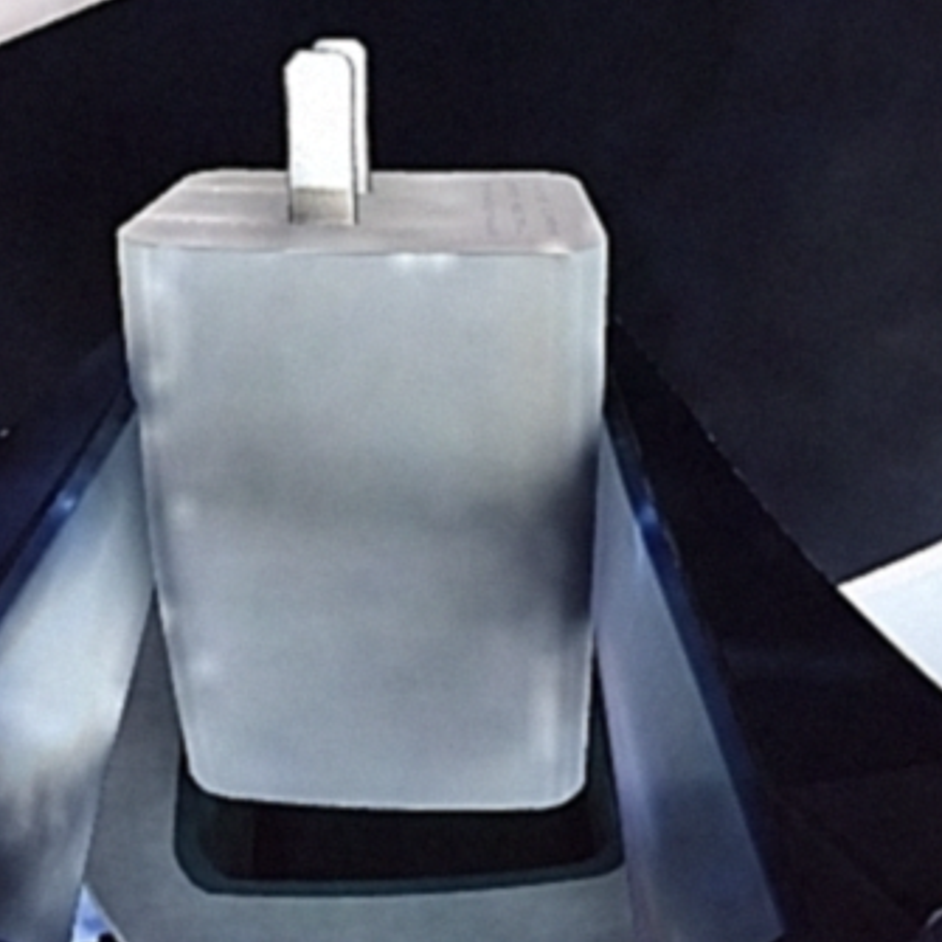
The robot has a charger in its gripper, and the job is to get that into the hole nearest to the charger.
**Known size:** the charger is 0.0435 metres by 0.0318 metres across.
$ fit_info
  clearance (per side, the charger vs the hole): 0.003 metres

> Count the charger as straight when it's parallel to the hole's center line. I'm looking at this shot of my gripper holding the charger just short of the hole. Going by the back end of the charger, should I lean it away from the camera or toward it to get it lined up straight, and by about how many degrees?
Toward the camera, 24°

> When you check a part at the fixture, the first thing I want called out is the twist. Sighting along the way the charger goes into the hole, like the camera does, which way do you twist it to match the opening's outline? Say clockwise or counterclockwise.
counterclockwise

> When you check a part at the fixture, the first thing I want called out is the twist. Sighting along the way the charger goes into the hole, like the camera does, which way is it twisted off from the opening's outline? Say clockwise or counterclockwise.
clockwise

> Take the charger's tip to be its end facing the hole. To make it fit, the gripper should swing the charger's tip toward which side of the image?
Right

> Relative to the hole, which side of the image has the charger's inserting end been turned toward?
Left
